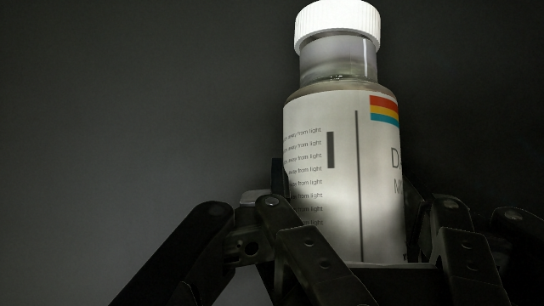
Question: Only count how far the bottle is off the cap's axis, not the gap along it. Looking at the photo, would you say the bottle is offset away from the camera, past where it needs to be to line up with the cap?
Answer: No
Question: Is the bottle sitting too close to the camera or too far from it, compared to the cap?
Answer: Too close
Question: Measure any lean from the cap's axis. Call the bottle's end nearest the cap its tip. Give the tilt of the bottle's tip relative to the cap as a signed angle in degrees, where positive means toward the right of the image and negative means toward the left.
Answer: -3°
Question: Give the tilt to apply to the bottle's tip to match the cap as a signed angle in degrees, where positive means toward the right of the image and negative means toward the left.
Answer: +3°
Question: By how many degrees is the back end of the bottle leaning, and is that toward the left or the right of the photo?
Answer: 3°, toward the right.
